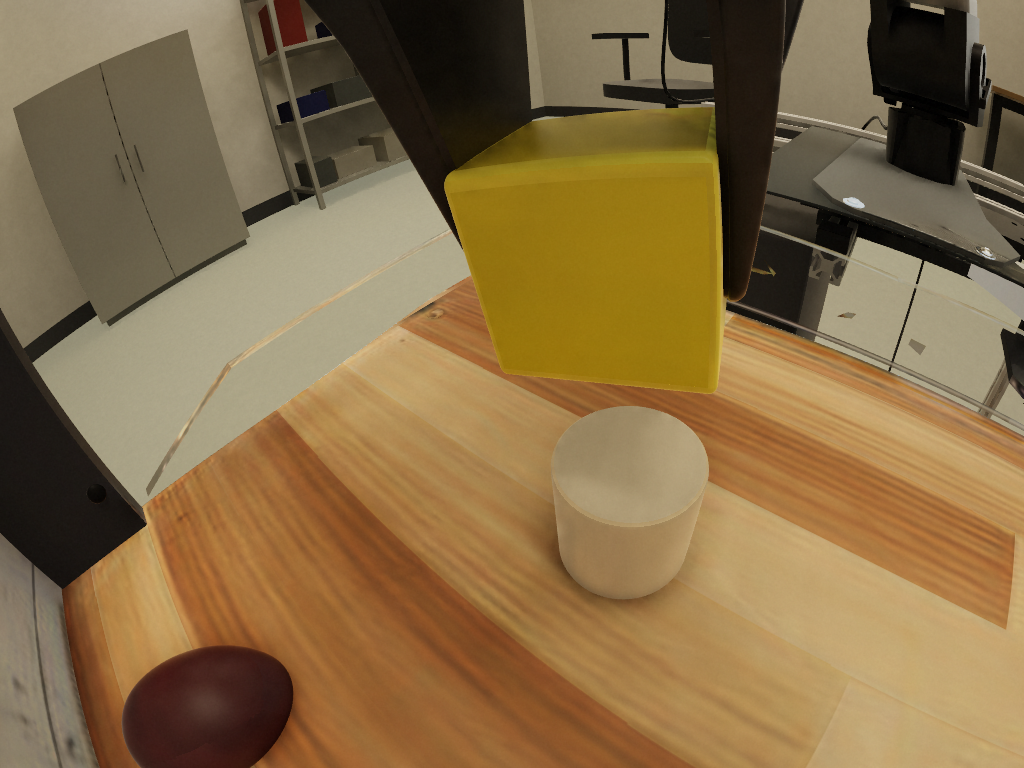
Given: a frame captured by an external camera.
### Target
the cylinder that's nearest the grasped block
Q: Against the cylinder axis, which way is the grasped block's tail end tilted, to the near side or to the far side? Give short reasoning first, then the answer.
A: If it were straight, the grasped block would be seen about 57° from end-on
It's seen about 56° from end-on
Its tail end leans 57 - 56 = 1° to the near side, so its bottom points to the far side
Final answer: near side

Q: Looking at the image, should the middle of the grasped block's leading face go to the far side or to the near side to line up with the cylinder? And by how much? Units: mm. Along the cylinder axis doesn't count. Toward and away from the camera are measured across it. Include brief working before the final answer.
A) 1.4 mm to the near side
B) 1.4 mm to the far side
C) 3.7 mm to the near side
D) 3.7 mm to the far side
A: Bottom at (627,323), cylinder at (630,457)
Gap along the axis ≈ 25.8 mm
Pushed straight on, it lands at (623,442)
Its miss has a component of 15.3 px to the far side
Scale that way ≈ 4.09 px/mm
Offset = 15.3 / 4.09 = 3.7 mm
Final answer: C

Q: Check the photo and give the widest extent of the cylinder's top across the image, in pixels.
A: 160 px

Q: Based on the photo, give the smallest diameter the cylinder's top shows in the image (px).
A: 121 px

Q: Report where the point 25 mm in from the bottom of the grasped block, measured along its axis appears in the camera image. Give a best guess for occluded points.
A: (603,159)

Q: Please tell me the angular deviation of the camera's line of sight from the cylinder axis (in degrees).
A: 41 deg

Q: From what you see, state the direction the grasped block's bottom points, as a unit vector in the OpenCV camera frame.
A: [0.23, 0.74, 0.63]

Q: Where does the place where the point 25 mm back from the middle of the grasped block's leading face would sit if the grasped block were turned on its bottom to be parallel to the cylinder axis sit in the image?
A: (624,157)
